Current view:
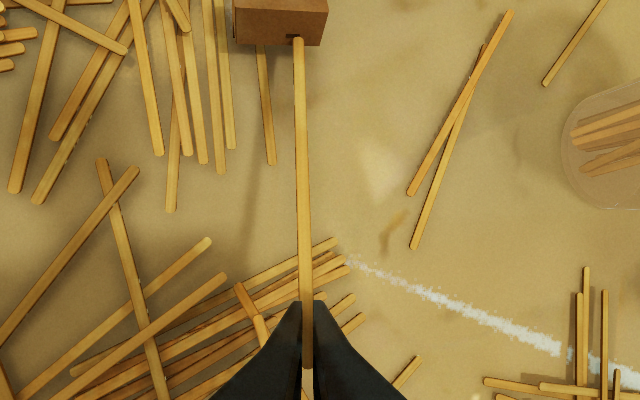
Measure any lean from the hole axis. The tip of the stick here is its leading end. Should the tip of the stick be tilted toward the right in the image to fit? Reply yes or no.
no

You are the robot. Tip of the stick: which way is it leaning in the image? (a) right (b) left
a

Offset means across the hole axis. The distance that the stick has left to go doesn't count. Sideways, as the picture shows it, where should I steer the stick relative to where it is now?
Further left

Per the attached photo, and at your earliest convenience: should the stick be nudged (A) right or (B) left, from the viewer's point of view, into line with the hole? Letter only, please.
B

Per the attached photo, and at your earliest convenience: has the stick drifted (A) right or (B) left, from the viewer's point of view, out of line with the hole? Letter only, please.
A

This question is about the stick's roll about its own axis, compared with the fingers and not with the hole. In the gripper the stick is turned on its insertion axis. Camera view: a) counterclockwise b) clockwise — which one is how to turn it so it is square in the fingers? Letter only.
a

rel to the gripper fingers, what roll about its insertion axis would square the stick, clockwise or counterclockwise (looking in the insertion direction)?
counterclockwise
